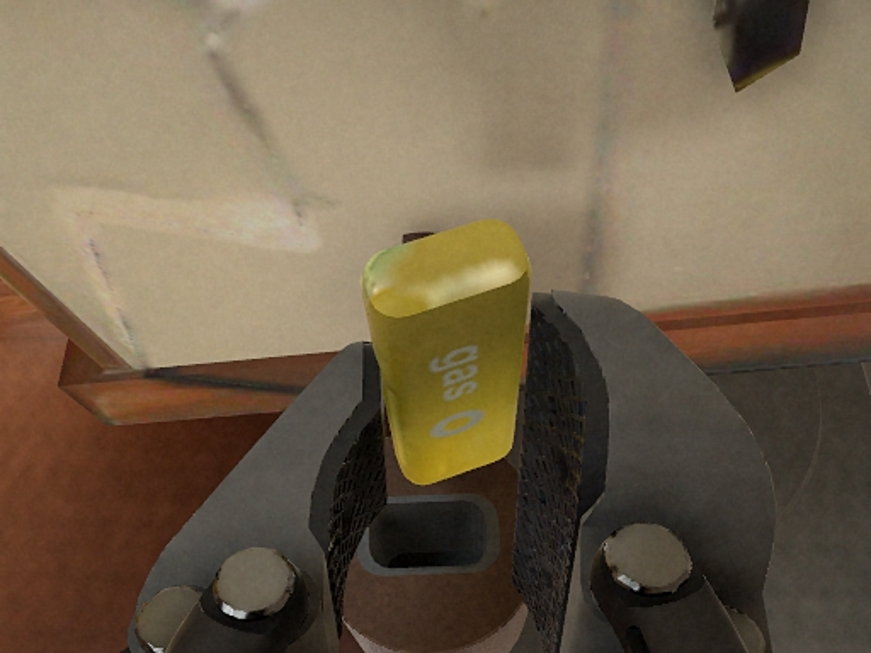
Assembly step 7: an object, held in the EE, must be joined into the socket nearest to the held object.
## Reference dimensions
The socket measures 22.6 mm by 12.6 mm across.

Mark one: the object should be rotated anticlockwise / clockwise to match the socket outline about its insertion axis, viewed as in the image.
clockwise

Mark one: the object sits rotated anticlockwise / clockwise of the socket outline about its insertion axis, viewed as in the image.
anticlockwise

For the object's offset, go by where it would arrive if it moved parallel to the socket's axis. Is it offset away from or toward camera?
Away

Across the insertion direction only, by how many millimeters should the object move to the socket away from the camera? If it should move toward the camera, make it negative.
-11.1 mm

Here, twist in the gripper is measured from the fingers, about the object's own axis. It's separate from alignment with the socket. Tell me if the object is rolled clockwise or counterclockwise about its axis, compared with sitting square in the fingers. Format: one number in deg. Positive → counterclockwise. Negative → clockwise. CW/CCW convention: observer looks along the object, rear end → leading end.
21

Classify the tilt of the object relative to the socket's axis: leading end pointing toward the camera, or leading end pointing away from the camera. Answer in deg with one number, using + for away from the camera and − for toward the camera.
0

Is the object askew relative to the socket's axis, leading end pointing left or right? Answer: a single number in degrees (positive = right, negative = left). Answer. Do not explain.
0

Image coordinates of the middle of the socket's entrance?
(427, 533)

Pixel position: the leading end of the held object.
(454, 449)

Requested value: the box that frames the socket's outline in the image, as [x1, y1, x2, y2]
[368, 500, 486, 568]

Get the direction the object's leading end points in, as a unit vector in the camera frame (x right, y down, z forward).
[0.04, 0.50, 0.87]

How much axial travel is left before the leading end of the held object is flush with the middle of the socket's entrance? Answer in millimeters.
13.6 mm

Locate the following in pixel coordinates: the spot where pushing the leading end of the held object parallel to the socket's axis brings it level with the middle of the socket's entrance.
(455, 474)
